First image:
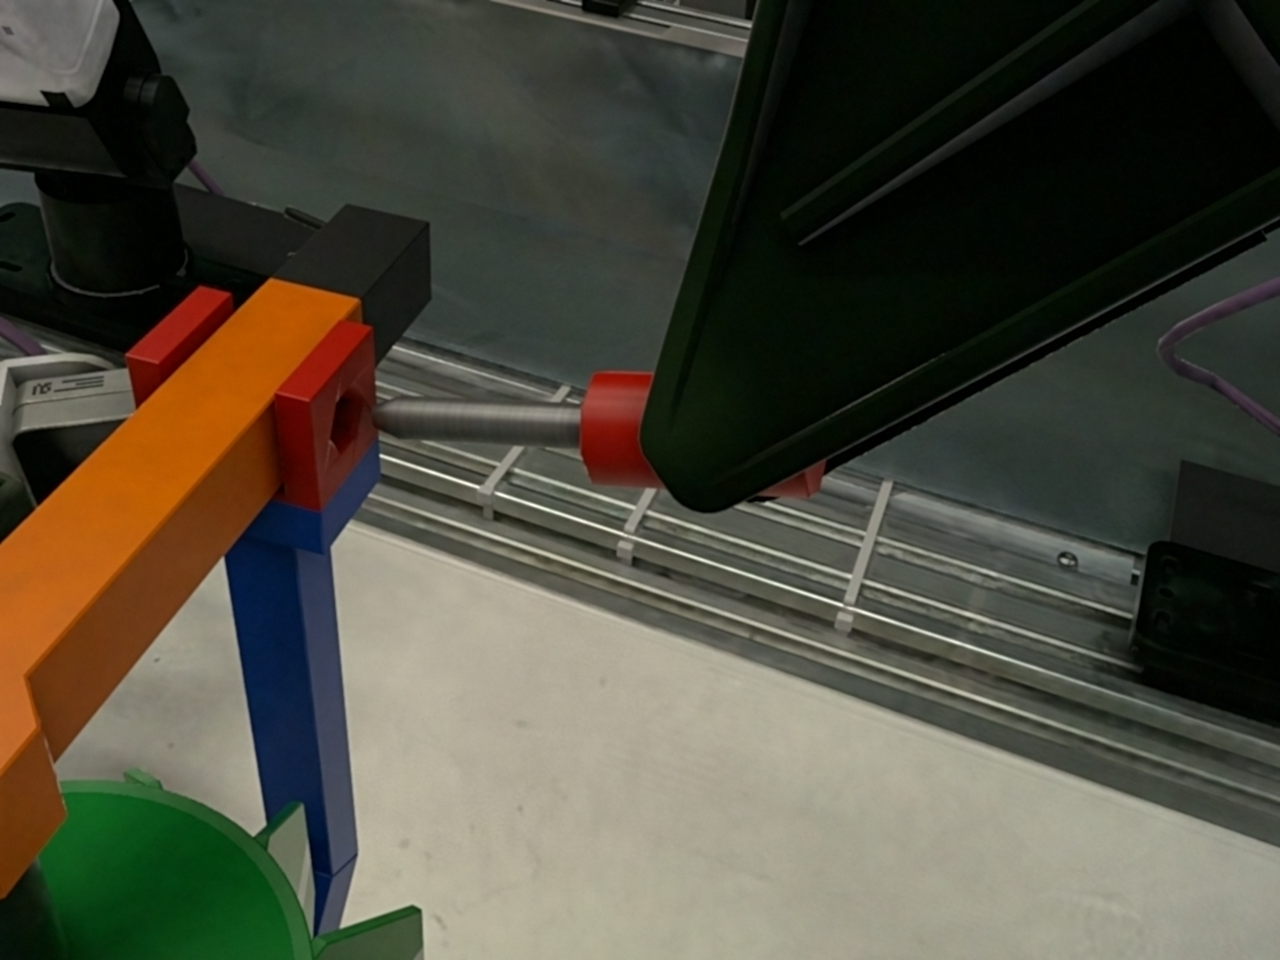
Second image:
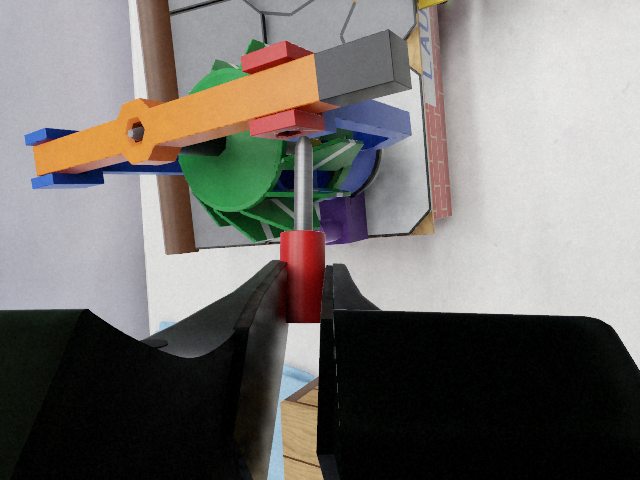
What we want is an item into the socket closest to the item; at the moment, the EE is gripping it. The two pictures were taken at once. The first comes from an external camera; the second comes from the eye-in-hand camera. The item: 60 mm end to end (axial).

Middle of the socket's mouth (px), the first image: [346, 418]
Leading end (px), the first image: [375, 416]
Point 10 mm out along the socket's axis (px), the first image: [417, 436]
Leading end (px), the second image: [303, 137]
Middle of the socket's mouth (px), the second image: [288, 133]
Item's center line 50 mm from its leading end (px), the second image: [302, 290]
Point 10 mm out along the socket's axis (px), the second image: [292, 163]
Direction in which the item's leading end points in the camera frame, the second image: [0.00, -0.99, 0.14]
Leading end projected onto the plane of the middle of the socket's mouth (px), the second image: [303, 131]
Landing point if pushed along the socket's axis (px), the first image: [362, 412]
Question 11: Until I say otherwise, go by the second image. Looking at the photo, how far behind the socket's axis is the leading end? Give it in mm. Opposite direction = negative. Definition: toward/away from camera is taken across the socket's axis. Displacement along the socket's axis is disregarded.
-1
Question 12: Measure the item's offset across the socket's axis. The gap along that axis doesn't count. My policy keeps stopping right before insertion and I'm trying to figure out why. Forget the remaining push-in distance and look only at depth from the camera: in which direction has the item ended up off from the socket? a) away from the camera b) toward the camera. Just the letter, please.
b
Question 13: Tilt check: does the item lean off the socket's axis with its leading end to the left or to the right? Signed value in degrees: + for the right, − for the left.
7
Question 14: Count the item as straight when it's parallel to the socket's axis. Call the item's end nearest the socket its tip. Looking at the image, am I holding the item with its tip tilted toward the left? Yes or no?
No
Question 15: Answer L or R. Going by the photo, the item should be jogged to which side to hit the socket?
L
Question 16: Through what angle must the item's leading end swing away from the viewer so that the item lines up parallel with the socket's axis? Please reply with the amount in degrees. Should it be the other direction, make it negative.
-11
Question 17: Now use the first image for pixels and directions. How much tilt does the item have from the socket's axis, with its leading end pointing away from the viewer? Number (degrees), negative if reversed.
9
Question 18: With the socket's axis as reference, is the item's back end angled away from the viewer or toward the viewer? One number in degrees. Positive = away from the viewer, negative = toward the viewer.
-9
